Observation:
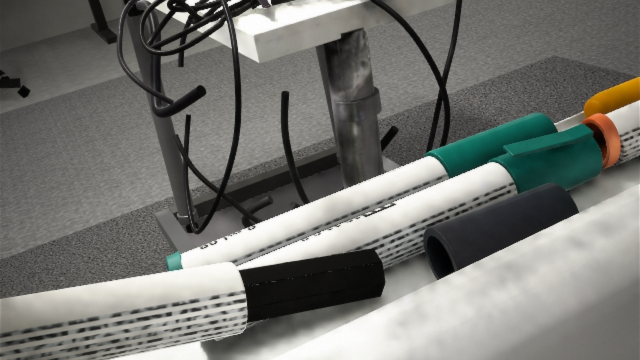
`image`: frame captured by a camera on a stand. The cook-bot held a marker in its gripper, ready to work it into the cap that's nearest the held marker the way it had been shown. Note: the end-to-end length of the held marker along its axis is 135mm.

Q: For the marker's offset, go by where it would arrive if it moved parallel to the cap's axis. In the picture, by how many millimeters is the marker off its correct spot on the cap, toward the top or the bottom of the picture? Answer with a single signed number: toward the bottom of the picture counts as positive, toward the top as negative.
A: -4.2 mm
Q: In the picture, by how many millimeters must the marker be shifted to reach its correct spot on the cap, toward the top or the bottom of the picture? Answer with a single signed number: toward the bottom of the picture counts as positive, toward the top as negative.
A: +4.2 mm
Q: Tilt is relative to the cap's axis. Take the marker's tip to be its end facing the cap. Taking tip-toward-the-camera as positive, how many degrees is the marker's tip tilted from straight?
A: -12 degrees
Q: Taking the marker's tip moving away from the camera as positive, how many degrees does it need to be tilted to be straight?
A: -12°
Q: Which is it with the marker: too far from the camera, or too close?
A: Too close to the camera, 2.9 mm.
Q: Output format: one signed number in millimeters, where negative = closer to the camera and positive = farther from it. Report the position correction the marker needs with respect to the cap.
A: 2.9
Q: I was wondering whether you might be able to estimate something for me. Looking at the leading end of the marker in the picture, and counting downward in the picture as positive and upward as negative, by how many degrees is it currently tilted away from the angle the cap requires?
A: +10°
